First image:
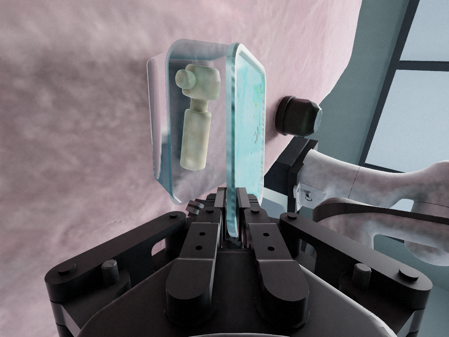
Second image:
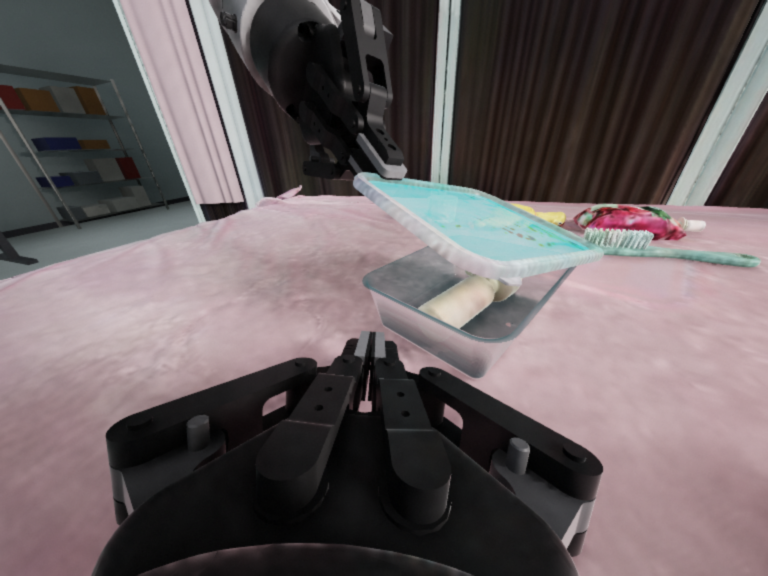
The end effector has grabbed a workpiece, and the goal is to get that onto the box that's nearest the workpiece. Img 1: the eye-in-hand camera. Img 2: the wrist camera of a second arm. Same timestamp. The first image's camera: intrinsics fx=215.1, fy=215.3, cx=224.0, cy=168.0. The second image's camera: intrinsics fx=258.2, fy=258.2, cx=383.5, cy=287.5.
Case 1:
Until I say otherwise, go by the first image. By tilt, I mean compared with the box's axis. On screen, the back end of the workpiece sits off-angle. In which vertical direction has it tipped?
Up

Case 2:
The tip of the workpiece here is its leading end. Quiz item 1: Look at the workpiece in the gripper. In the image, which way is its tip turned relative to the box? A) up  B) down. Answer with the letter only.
B

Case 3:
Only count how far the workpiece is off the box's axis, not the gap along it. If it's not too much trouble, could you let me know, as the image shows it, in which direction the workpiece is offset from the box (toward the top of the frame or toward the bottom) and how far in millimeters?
Toward the bottom of the frame, 7.1 mm

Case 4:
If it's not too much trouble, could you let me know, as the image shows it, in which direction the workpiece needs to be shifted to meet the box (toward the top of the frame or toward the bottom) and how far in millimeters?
Toward the top of the frame, 7.1 mm

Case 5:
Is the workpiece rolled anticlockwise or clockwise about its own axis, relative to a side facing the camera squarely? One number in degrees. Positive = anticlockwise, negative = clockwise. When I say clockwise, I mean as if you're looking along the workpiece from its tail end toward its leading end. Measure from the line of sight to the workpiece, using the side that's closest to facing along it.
4.5

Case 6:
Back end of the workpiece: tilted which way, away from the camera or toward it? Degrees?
Away from the camera, 13.4°

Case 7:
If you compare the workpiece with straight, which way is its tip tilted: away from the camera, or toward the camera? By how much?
Toward the camera, 13.4 degrees

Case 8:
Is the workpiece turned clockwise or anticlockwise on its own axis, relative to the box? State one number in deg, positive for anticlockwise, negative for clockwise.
-7.9

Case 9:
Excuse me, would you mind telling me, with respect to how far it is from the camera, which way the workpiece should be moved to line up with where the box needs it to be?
Nearer the camera

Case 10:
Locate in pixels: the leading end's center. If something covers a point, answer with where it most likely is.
(247, 142)

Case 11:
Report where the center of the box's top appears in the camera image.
(212, 125)

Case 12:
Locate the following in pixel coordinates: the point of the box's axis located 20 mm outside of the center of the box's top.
(228, 129)

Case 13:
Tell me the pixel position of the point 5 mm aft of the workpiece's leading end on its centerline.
(252, 142)

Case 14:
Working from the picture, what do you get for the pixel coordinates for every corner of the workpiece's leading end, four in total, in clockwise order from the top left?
(223, 25), (261, 70), (259, 199), (226, 249)

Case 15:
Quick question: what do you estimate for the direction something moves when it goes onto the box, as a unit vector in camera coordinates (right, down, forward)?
[-0.79, -0.29, 0.53]

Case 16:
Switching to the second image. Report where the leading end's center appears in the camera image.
(481, 221)

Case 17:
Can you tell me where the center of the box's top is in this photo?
(472, 268)

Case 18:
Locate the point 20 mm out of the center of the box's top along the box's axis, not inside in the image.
(475, 243)

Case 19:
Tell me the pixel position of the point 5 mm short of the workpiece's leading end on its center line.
(484, 213)

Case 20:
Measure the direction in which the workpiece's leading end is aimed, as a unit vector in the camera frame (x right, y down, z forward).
[-0.27, 0.79, 0.55]

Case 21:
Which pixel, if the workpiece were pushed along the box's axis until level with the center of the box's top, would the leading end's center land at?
(473, 274)

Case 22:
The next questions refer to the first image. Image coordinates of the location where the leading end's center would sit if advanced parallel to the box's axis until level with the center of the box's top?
(215, 133)
